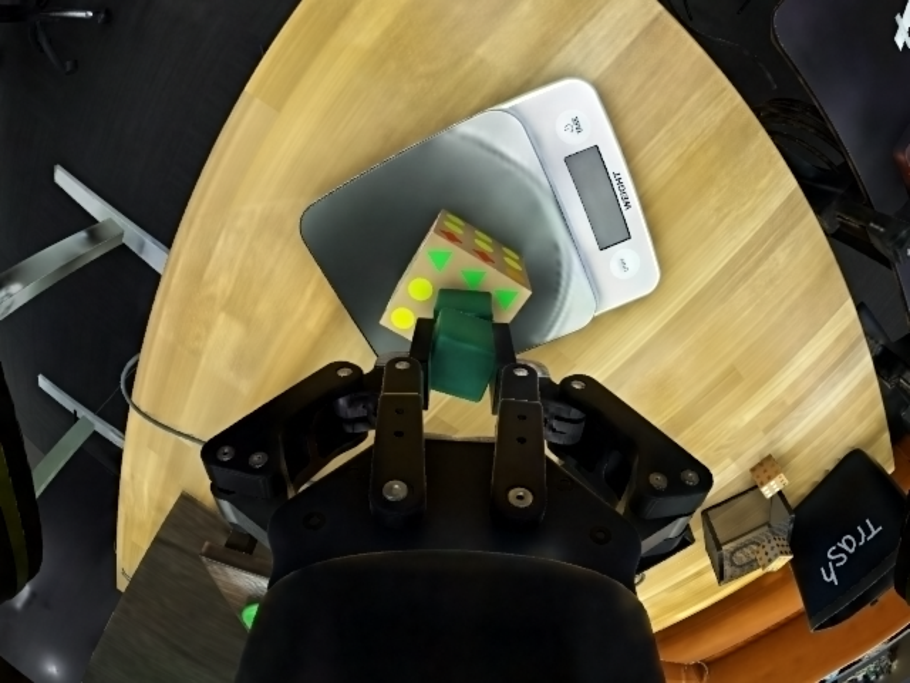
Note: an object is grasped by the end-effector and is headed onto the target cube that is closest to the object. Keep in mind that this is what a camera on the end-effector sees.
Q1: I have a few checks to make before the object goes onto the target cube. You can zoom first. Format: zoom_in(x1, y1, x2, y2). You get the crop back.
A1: zoom_in(380, 280, 530, 430)
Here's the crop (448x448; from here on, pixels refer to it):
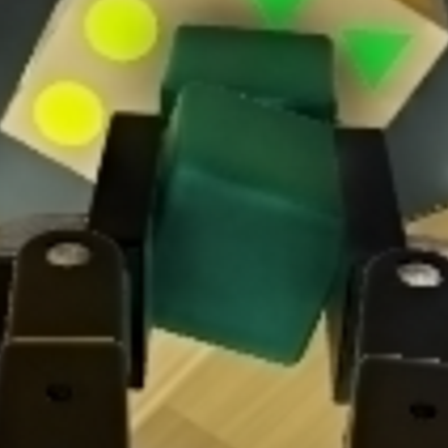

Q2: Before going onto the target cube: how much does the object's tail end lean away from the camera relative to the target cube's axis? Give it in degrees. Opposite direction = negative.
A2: 0.3

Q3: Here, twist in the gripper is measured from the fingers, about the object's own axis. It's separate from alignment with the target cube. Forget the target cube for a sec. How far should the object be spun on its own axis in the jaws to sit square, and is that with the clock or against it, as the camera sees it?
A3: 15.7 degrees against the clock

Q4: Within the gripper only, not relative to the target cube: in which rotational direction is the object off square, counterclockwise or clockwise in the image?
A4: Clockwise

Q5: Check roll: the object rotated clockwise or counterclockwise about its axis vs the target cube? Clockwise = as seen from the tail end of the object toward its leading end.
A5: clockwise

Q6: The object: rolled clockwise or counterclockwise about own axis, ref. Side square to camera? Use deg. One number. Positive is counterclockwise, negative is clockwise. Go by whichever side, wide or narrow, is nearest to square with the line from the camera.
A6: -18.2
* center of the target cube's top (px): [242, 173]
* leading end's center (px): [241, 175]
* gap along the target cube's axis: 0.0005 m
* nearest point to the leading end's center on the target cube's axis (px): [242, 175]
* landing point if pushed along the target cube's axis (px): [242, 173]
